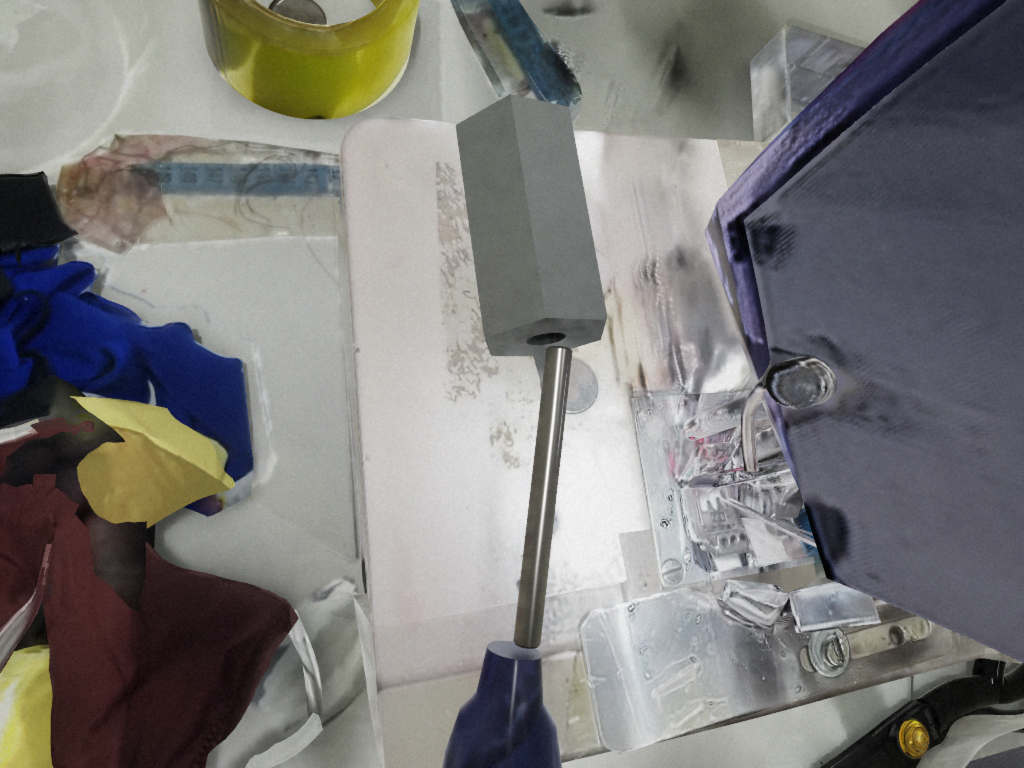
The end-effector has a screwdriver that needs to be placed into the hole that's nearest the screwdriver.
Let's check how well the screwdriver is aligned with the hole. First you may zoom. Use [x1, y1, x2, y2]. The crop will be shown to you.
[420, 260, 670, 510]
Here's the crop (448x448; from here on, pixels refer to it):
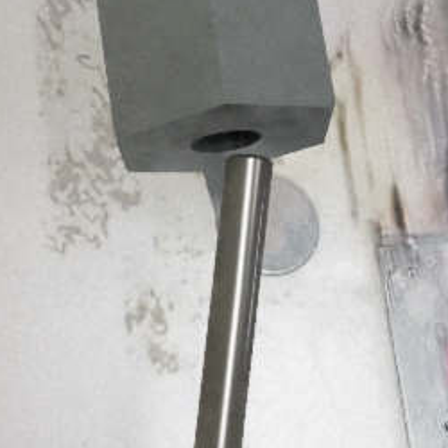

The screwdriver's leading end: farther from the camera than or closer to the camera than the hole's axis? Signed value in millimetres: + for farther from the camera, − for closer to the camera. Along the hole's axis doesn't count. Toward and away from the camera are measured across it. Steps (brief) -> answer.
Leading end at [250, 157], hole at [225, 141]
Gap along the axis ≈ 2.8 mm
Pushed straight in, it lands at [245, 130]
Its miss has a component of 7.8 px closer to the camera
Scale that way ≈ 2.8 px/mm
Offset = 7.8 / 2.8 = 2.8 mm
So: -2.8

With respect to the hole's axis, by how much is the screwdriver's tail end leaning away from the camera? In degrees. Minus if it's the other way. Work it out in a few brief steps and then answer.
If it were straight, the screwdriver would be seen about 75° from end-on
It's seen about 82° from end-on
Its tail end leans 82 - 75 = 7° farther from the camera, so its leading end points closer to the camera
So: 7

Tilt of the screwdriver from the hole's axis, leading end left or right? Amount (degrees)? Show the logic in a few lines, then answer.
Leading end at [250, 157]
20 mm back along its center line: [230, 357]
If it were straight, that would be at [282, 355]
The difference has a component of 52.1 px left
At about 10.3 px/mm, that's 52.1 / 10.3 = 5.1 mm
Its tail end leans asin(5.1 / 20) = 15° that way, so its leading end points right
So: 15 deg right

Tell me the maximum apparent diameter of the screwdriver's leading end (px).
47

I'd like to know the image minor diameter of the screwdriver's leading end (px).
7

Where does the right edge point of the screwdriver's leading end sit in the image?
[274, 159]

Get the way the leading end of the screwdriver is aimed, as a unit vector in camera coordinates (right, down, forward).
[0.10, -0.99, 0.08]

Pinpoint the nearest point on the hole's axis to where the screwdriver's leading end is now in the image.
[229, 167]
